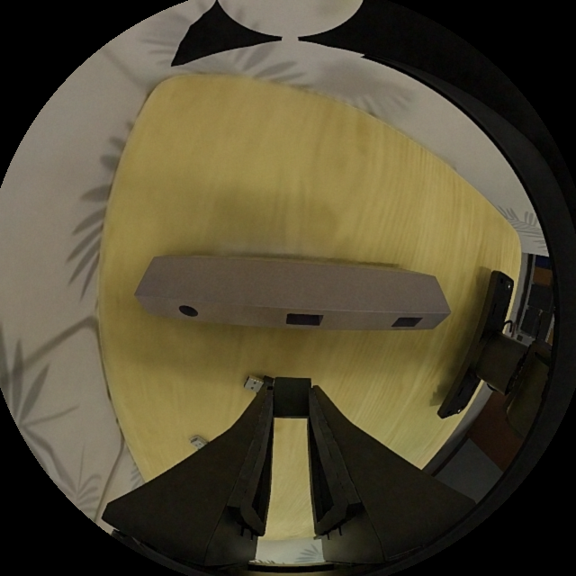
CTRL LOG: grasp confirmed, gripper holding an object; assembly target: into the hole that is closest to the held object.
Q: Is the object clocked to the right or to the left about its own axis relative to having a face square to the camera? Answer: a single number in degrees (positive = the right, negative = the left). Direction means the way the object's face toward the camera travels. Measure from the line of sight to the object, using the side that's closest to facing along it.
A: +10

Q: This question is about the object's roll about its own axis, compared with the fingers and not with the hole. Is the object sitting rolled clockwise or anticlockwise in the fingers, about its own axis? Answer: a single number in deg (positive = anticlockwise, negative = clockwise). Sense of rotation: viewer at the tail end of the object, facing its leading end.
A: -9

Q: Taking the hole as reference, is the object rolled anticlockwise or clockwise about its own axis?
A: Clockwise

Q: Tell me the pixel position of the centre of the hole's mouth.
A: (304, 319)

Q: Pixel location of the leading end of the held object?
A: (291, 380)

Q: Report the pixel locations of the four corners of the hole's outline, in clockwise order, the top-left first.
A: (287, 313), (323, 315), (319, 325), (285, 324)

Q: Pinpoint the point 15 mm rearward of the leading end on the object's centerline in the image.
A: (291, 411)

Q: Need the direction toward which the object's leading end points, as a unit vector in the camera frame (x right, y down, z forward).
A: [0.01, -0.74, 0.68]
